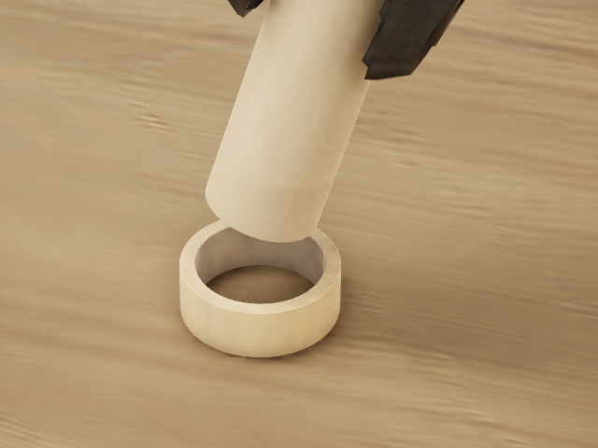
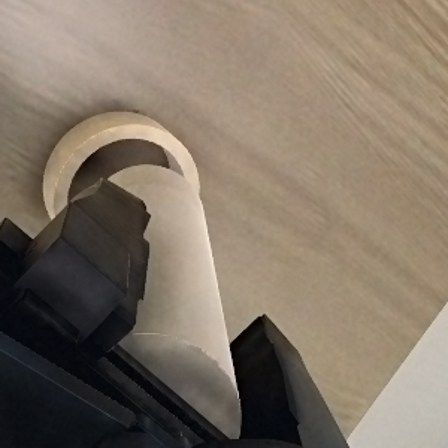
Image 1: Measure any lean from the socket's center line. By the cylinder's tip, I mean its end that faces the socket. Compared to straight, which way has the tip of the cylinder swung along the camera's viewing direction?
Toward the camera
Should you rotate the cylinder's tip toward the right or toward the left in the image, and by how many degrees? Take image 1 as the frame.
Toward the right, 16°
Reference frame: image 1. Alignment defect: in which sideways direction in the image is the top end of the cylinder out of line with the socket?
Right
